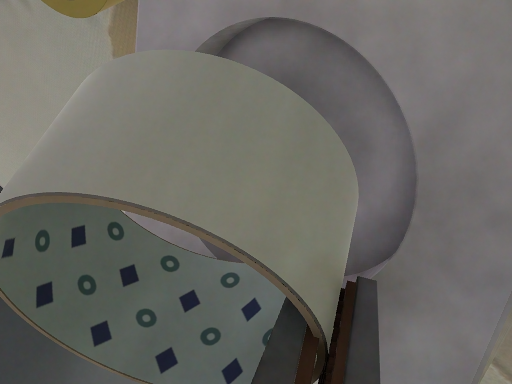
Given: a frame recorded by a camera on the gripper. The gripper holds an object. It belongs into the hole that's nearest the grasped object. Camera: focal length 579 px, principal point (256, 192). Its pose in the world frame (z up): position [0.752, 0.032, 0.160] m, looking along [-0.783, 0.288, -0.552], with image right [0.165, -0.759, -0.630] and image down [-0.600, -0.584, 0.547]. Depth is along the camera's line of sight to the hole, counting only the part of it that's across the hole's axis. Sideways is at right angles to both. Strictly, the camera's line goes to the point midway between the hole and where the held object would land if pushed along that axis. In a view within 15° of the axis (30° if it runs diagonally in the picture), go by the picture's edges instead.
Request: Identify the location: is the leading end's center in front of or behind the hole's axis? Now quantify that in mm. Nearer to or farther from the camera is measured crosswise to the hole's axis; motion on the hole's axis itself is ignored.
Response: 3.4 mm behind
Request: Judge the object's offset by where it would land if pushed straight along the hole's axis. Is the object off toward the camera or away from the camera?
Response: away from the camera
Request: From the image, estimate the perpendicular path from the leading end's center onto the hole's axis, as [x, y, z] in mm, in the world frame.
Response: [-0.2, -6.8, 0.1]
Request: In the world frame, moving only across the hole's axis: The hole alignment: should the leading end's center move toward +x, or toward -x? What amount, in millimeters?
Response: 0.2 mm -x
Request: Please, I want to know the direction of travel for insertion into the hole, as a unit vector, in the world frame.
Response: [-0.35, 0.00, -0.94]
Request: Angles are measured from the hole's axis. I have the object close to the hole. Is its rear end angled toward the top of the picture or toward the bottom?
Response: Bottom
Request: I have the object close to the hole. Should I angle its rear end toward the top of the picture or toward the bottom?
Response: Top
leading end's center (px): (209, 177)
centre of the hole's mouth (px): (274, 167)
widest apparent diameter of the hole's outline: 290 px
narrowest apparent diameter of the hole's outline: 240 px
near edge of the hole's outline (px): (400, 106)
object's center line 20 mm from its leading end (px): (184, 234)
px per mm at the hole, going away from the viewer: 2.7
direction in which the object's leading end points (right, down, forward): [0.26, -0.73, 0.64]
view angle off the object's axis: 51 degrees
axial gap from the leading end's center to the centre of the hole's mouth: 24.8 mm
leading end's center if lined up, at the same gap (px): (227, 192)
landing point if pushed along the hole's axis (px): (257, 153)
